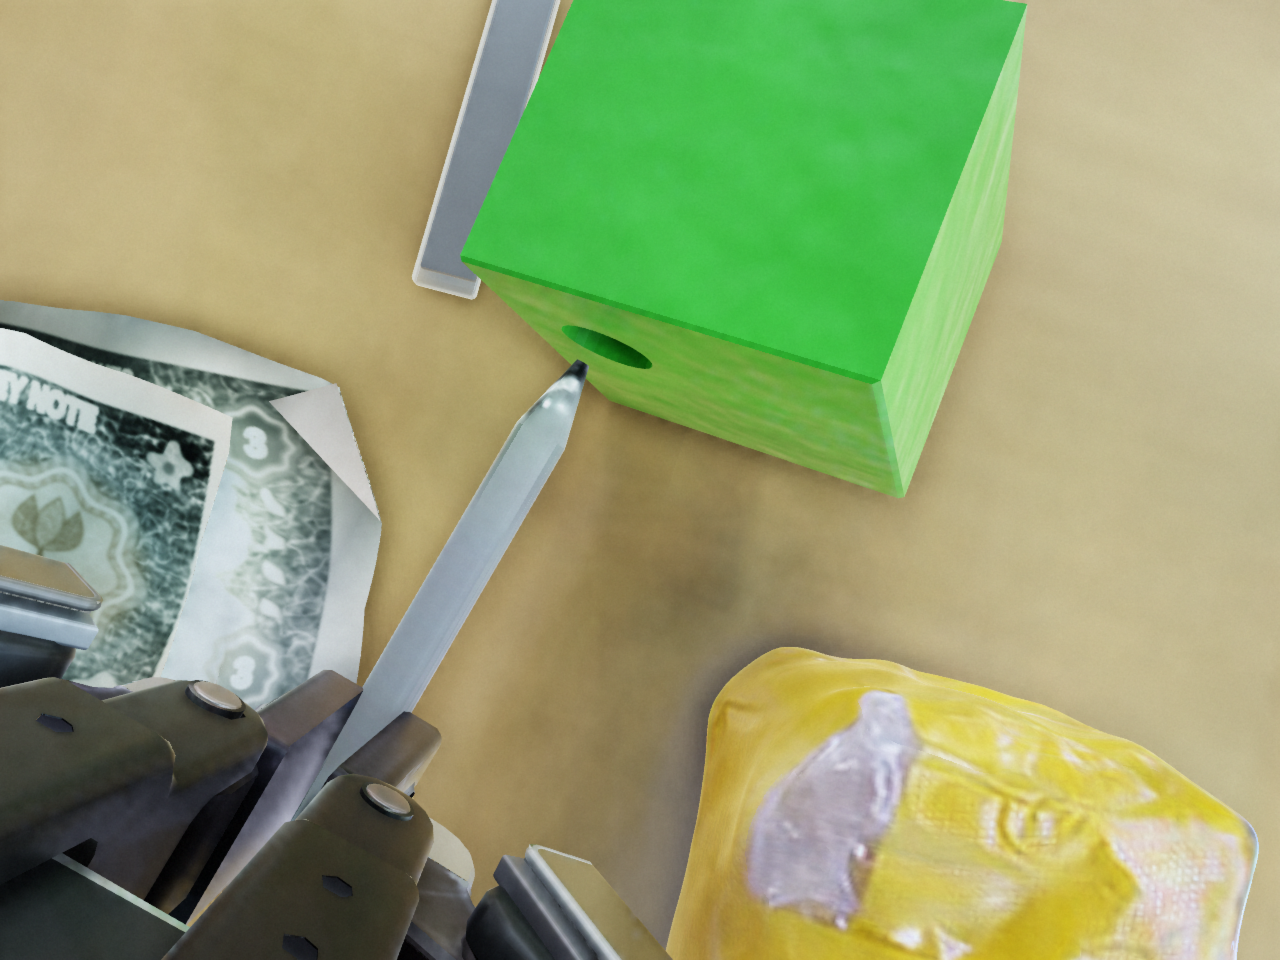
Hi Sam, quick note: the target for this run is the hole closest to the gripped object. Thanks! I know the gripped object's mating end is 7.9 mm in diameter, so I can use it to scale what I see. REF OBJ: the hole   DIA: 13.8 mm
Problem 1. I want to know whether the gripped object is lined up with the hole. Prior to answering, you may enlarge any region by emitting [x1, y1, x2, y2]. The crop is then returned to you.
[510, 220, 850, 560]
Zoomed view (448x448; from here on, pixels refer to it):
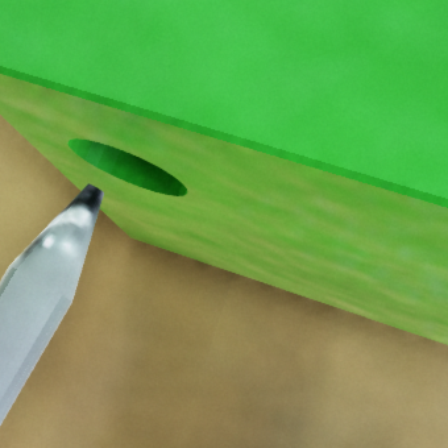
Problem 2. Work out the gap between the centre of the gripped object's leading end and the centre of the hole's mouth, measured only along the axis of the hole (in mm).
3 mm
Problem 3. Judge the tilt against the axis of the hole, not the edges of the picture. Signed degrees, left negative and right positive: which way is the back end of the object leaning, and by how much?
-7°
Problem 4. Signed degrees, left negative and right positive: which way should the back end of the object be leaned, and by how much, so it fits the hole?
+7°
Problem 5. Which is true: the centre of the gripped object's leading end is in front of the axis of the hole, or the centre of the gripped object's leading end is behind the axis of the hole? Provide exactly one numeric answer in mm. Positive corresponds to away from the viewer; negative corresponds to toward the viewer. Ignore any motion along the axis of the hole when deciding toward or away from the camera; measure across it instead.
3
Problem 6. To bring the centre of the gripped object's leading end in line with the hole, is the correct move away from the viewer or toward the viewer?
toward
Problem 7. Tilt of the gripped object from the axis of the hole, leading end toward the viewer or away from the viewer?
toward
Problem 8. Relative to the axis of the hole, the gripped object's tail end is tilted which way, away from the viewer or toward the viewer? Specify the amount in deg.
away, 5°
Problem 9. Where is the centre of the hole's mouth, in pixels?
(127, 168)
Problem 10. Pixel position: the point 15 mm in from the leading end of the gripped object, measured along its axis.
(27, 308)
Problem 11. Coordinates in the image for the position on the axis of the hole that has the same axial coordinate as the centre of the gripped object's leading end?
(117, 191)
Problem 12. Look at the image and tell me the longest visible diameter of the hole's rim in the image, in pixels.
130 px
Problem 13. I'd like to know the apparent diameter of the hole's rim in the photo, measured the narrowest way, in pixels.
27 px
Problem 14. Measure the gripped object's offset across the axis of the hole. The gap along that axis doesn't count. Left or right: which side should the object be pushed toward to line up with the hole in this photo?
right
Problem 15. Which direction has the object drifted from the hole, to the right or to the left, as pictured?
It has drifted to the left.
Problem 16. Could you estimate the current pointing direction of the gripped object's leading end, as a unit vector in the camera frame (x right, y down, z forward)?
[0.49, -0.87, 0.03]
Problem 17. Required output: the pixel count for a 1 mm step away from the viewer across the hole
2.0
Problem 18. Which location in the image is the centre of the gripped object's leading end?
(96, 188)
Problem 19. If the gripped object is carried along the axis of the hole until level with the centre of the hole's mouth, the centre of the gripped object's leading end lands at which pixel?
(106, 164)
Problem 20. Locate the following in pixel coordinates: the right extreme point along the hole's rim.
(187, 194)
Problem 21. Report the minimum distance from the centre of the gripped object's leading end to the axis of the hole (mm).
4 mm
